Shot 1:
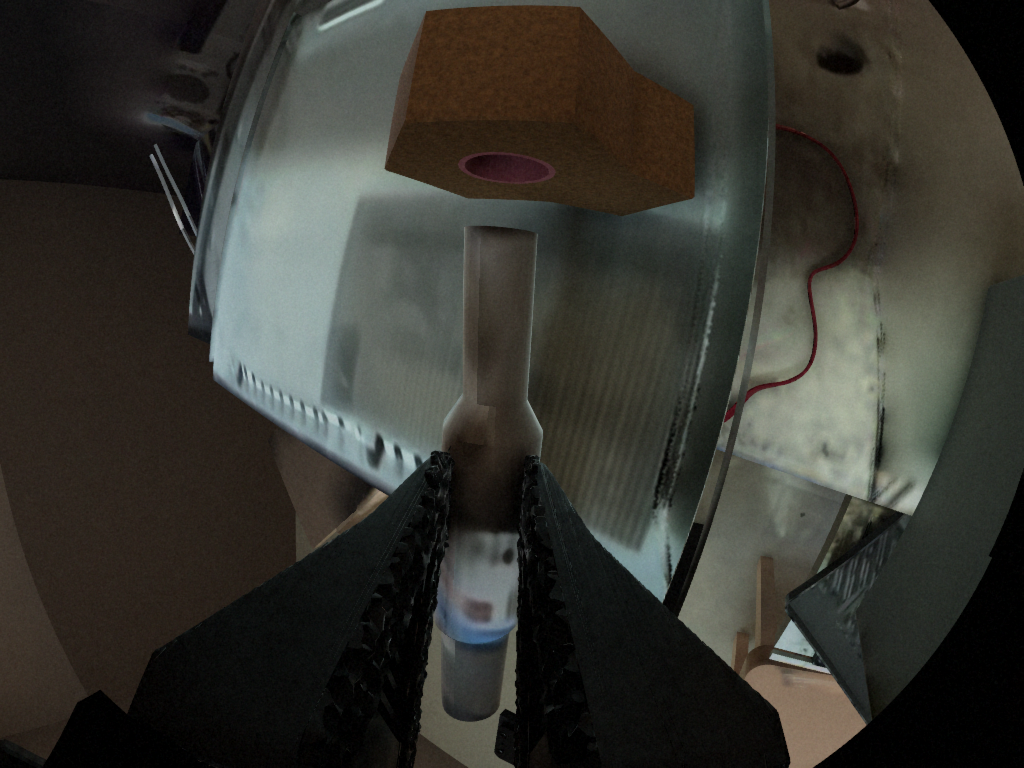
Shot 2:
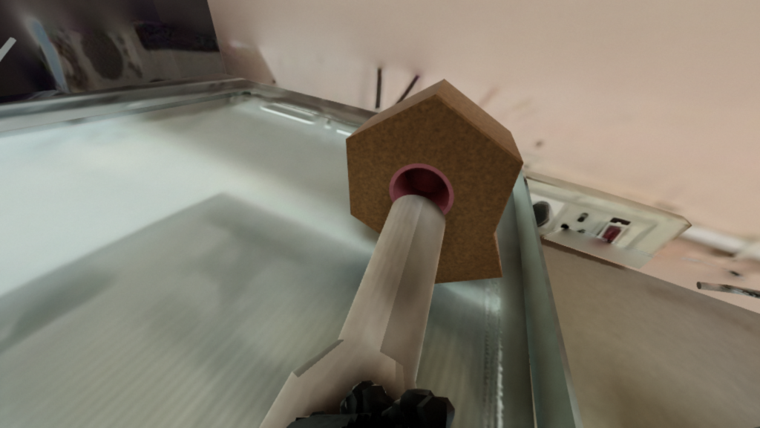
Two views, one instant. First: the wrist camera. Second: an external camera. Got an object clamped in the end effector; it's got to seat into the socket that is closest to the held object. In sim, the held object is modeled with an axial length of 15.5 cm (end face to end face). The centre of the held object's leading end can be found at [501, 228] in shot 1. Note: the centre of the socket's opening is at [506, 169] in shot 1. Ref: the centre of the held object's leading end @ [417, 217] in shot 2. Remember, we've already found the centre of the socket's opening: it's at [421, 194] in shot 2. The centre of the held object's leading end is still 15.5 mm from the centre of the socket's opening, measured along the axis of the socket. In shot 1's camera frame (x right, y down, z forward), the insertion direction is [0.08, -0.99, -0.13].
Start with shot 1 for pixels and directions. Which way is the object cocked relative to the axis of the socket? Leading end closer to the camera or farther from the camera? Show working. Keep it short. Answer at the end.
If it were straight, the object would be seen about 78° from end-on
It's seen about 83° from end-on
Its rear end leans 83 - 78 = 5° farther from the camera, so its leading end points closer to the camera
Answer: closer
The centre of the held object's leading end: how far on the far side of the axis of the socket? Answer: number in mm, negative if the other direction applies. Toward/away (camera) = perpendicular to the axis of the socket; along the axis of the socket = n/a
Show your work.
Shot 1: leading end at [501, 228], socket at [506, 169]
Shot 2: leading end at [417, 217], socket at [421, 194]
Let g be the gap along the axis, d the offset away from shot 1's camera, and s the offset to the right in shot 1
s ≈ 0.0 mm
In shot 1 it looks 13.9 mm out along the axis: 0.94 g + 0.34 d = 13.9
In shot 2 it looks 1.0 mm across the axis (right is positive): -0.54 d + 0.84 s = 1.0
Solving: g = 15.5 mm, d = -1.9 mm
Answer: -1.9
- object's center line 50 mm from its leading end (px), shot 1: [484, 439]
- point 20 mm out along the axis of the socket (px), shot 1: [499, 249]
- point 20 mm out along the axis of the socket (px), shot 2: [410, 230]
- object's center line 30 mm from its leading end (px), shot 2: [383, 311]
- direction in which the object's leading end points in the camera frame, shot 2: [0.34, -0.62, 0.71]
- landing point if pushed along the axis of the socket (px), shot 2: [425, 190]
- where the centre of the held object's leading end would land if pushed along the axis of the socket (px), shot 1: [507, 166]
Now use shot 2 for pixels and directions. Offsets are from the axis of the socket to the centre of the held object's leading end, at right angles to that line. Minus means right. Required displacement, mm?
1.1 mm
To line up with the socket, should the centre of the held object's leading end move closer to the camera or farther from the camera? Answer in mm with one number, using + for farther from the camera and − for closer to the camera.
1.7
